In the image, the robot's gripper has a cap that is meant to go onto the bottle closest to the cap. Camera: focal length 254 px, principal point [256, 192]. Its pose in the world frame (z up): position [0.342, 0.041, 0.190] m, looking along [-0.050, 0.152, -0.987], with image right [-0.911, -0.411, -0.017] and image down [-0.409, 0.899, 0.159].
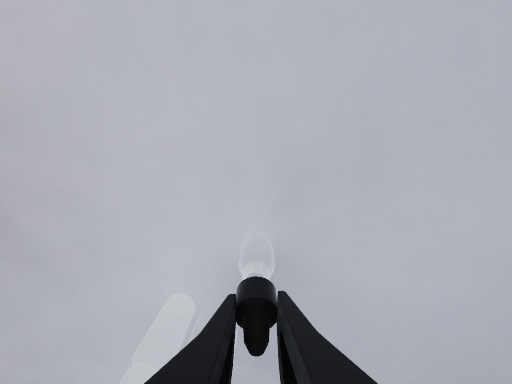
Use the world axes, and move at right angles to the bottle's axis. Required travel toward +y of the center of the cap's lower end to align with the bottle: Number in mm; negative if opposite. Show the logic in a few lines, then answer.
Move to the right ≈ -0.3 mm, along [-0.92, -0.38, 0.00]
Move further from the camera ≈ -2.4 mm, along [-0.38, 0.92, 0.00]
y: -0.3 × -0.38 + -2.4 × 0.92 = -2.1 mm
Answer: -2.1
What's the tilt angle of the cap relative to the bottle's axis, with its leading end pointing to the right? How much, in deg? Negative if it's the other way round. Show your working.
Leading end at [256, 292]
20 mm back along its center line: [255, 329]
If it were straight, that would be at [255, 321]
The difference has a component of 0.7 px to the right
At about 2.61 px/mm, that's 0.7 / 2.61 = 0.3 mm
Its tail end leans asin(0.3 / 20) = 1° that way, so its leading end points to the left
Answer: -1
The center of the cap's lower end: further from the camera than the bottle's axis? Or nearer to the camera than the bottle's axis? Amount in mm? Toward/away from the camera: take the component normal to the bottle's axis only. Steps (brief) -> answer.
Leading end at [256, 292], bottle at [255, 283]
Gap along the axis ≈ 4.1 mm
Pushed straight on, it lands at [256, 288]
Its miss has a component of 4.6 px further from the camera
Scale that way ≈ 1.95 px/mm
Offset = 4.6 / 1.95 = 2.4 mm
Answer: Further, 2.4 mm
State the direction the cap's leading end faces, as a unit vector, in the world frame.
[0.08, -0.15, -0.99]
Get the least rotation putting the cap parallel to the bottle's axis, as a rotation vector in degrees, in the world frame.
[9, 4, 0]
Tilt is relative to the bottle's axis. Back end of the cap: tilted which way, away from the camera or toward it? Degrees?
Away from the camera, 10°
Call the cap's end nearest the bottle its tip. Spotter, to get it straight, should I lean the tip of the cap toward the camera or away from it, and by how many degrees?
Away from the camera, 10°
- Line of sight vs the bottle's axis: 29°
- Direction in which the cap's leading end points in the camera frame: [0.01, -0.32, 0.95]
